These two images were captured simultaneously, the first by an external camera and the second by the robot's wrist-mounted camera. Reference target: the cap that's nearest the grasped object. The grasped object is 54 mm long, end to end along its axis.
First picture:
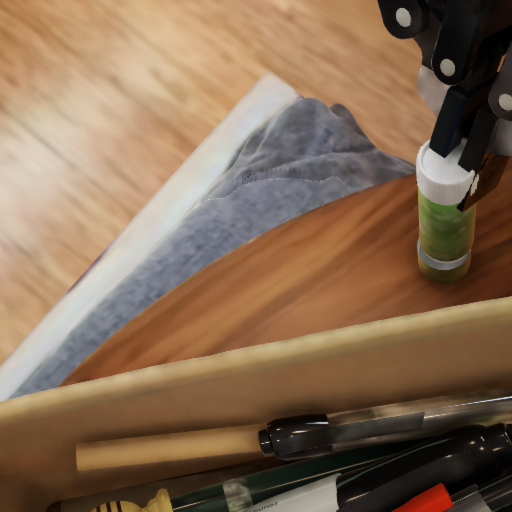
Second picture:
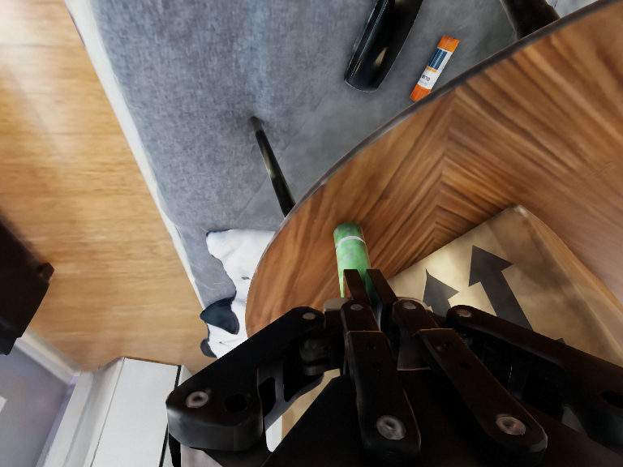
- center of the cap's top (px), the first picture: x=444, y=251
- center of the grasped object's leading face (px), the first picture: x=446, y=243
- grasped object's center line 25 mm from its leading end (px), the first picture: x=448, y=207
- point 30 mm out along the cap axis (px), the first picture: x=444, y=213
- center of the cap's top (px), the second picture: x=349, y=242
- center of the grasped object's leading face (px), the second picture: x=350, y=244
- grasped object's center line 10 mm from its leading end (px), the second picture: x=352, y=256
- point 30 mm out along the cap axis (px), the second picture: x=357, y=282
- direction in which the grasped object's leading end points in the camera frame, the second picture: [-0.04, -0.67, 0.74]
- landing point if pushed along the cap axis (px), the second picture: x=349, y=240
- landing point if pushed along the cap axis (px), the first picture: x=446, y=247
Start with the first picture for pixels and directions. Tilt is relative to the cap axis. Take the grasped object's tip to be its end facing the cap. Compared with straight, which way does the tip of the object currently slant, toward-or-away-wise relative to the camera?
Toward the camera
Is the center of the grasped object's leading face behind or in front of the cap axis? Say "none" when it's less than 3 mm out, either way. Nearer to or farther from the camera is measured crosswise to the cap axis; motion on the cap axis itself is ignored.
none
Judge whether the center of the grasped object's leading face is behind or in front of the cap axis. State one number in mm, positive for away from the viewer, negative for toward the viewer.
+1
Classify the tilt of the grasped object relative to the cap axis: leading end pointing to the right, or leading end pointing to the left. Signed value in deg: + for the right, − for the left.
-1.1
